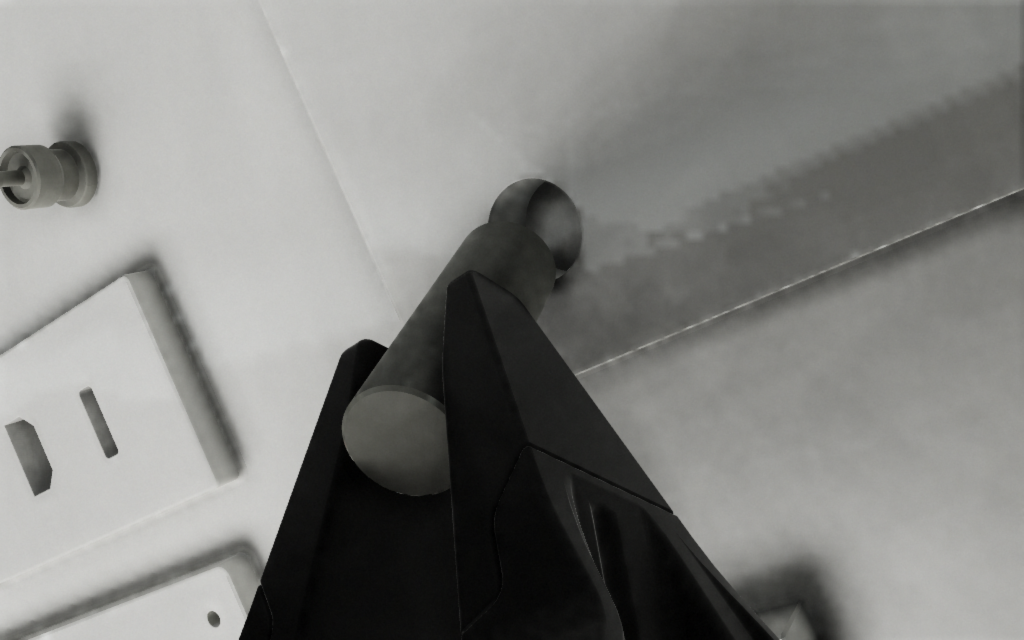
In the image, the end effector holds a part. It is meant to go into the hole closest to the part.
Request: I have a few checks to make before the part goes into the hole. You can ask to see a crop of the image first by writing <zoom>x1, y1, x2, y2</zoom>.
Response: <zoom>170, 50, 660, 540</zoom>
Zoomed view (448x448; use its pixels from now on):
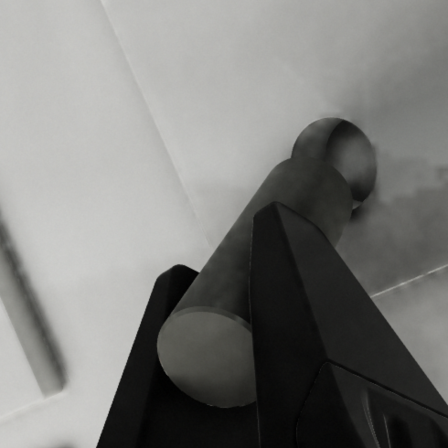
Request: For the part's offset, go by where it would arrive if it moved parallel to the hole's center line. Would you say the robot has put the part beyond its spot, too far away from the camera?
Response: Yes
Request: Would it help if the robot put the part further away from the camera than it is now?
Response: No
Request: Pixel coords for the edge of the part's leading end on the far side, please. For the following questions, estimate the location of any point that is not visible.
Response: [268, 210]
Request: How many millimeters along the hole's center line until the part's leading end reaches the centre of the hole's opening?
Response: 4.3 mm
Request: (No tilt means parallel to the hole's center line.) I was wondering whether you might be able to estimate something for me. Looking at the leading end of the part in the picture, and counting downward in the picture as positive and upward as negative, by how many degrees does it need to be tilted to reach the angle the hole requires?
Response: +20°
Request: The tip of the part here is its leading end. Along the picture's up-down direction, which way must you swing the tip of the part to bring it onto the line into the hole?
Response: Downward
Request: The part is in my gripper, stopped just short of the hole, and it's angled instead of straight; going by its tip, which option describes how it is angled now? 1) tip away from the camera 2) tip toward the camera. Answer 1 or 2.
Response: 1
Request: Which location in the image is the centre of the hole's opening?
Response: [332, 166]
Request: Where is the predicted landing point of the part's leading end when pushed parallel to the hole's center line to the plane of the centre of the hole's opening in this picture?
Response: [319, 194]
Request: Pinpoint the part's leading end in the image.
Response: [308, 197]
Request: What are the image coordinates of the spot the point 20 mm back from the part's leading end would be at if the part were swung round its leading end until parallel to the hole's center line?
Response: [248, 215]
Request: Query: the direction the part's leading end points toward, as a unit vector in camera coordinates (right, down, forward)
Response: [0.25, -0.47, 0.85]
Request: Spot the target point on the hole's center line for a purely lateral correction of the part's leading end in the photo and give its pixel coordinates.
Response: [321, 168]
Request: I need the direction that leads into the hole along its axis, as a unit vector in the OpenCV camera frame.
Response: [0.47, -0.18, 0.87]
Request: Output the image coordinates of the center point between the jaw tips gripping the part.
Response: [236, 253]
